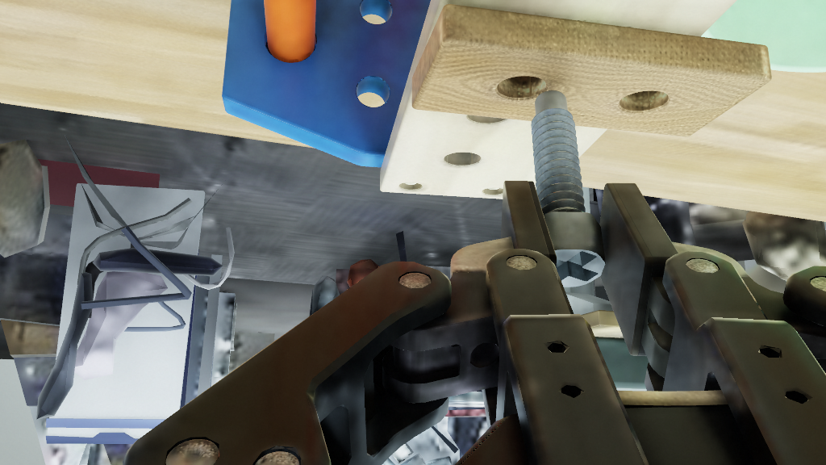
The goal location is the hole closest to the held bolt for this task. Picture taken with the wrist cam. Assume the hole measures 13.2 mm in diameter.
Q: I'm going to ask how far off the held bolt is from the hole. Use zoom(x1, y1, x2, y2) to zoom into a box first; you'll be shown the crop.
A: zoom(460, 40, 660, 240)
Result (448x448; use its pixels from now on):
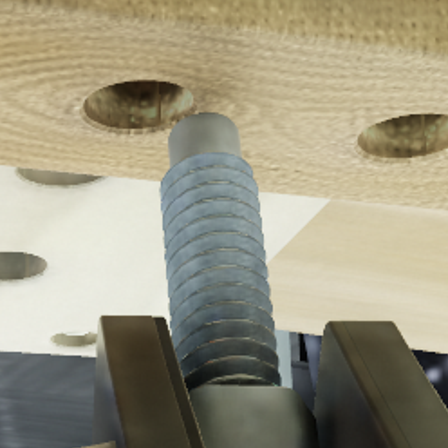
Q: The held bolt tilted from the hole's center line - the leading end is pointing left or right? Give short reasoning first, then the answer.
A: Leading end at [203, 134]
30 mm back along its center line: [223, 337]
If it were straight, that would be at [212, 375]
The difference has a component of 9.9 px right
At about 9.13 px/mm, that's 9.9 / 9.13 = 1.1 mm
Its rear end leans asin(1.1 / 30) = 2° that way, so its leading end points left
So: Left
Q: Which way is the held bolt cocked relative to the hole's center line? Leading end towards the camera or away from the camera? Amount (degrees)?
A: Away, 18°
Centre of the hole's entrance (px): [138, 108]
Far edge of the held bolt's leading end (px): [203, 159]
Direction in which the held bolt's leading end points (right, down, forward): [0.03, -0.83, 0.55]
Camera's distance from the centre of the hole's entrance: 20.3 cm
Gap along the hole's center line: 4.4 mm
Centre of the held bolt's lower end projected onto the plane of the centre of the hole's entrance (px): [201, 101]
